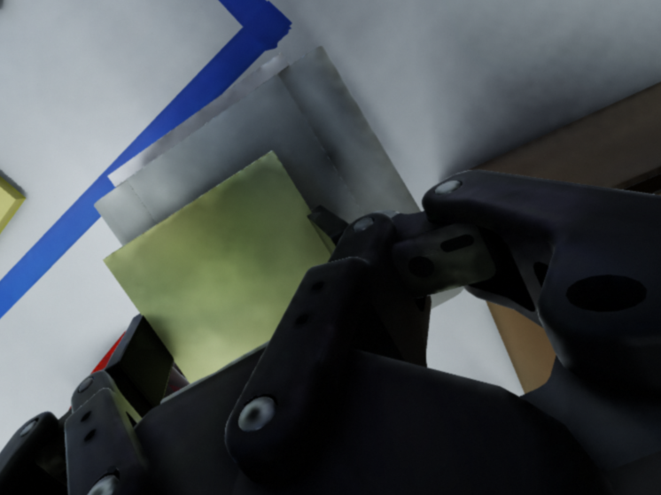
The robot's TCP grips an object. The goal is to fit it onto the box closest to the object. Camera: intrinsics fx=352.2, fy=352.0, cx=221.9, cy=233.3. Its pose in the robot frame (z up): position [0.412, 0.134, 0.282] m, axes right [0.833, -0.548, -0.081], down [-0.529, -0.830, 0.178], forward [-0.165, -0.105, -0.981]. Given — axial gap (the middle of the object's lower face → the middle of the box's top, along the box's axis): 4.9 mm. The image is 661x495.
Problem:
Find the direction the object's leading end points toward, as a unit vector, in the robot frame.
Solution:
[0.01, 0.00, -1.00]
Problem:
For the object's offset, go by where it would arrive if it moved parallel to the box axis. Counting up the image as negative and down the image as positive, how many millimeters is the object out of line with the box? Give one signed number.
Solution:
+16 mm
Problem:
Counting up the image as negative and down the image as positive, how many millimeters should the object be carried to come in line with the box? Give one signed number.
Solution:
-16 mm
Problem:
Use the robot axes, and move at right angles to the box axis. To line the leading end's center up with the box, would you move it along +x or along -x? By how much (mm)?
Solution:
+x, 19 mm
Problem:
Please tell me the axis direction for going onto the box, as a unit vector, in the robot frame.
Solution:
[0.00, 0.00, -1.00]
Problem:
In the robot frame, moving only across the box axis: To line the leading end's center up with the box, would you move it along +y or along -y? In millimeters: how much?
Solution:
+y, 7 mm
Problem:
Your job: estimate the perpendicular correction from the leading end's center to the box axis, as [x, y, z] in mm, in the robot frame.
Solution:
[18.8, 6.5, 0.0]
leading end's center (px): (240, 282)
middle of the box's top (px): (270, 242)
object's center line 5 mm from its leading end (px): (239, 286)
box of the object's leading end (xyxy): [112, 148, 373, 397]
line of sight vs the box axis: 12.1°
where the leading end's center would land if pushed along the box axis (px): (240, 279)
